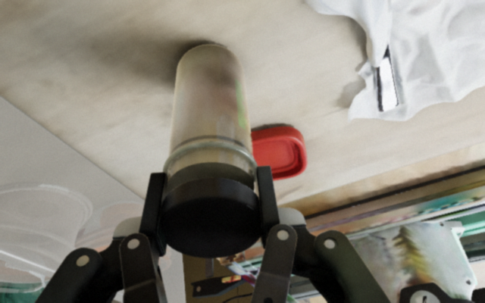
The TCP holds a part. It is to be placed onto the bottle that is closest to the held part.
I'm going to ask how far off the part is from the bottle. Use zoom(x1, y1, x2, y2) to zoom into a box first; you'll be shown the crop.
zoom(130, 110, 280, 260)
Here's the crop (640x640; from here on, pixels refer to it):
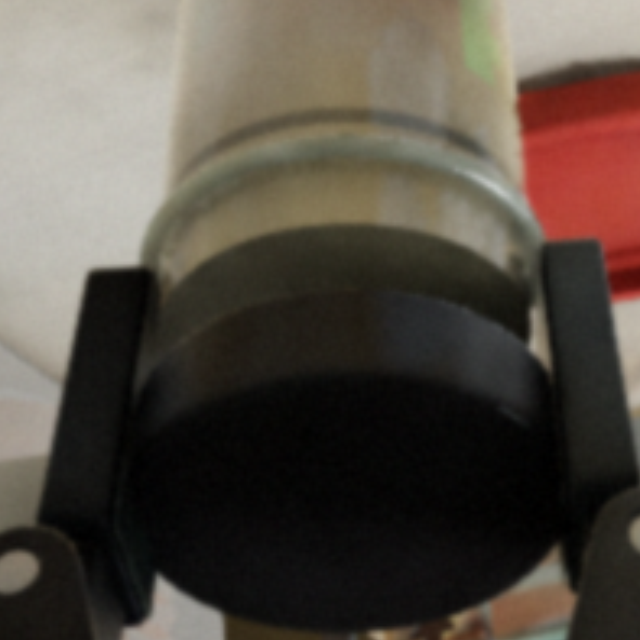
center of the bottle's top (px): (347, 340)
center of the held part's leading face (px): (351, 435)
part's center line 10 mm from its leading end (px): (350, 506)
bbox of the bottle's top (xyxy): [157, 224, 532, 434]
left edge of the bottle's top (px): (156, 343)
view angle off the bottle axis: 56 degrees
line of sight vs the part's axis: 52 degrees
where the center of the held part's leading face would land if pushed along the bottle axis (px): (350, 353)
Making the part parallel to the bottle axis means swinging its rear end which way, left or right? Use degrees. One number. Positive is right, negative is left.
1
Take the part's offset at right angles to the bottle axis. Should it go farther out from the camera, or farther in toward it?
Farther in toward the camera, 3 mm.
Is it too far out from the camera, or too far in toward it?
Too far out from the camera, 3 mm.
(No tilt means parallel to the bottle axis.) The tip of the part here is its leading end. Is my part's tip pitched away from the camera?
Yes.
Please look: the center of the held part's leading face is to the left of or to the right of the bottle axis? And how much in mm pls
0 mm
